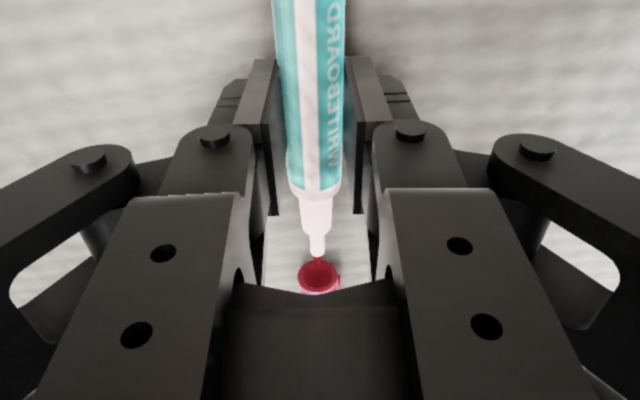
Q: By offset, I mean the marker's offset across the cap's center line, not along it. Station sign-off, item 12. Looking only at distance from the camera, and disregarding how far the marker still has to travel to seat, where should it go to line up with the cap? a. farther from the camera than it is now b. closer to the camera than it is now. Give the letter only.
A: b
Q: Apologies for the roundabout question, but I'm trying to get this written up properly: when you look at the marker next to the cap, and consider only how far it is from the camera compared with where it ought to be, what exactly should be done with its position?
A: Move it closer to the camera
